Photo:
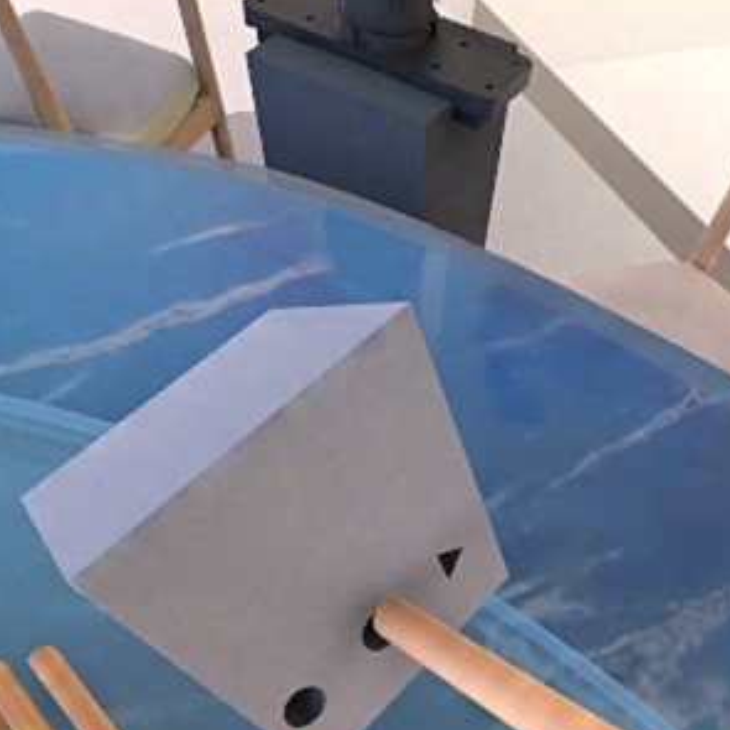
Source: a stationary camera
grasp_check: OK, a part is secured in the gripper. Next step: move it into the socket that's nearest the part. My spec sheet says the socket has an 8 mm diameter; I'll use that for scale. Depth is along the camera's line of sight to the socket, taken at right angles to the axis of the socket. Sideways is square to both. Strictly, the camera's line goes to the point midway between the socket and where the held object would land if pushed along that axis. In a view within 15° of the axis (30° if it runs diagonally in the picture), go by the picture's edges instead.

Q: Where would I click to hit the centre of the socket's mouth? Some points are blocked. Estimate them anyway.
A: [380, 630]

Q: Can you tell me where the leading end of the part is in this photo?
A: [389, 615]

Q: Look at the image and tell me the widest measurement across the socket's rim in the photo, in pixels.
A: 45 px

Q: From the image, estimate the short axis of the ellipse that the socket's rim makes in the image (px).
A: 32 px

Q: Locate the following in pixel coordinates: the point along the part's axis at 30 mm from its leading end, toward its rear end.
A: [522, 702]

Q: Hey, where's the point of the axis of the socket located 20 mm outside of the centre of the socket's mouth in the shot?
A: [457, 681]

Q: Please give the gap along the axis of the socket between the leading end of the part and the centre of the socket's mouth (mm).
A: 2.7 mm

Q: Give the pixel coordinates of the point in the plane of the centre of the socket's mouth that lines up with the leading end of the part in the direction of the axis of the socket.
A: [380, 609]

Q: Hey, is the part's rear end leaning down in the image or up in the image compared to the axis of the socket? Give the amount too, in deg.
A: down, 1 degree

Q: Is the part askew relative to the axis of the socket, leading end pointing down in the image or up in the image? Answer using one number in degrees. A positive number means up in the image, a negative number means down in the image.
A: 1

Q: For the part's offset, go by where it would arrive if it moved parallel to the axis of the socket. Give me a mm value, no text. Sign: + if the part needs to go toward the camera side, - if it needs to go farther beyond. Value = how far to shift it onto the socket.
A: -2.9
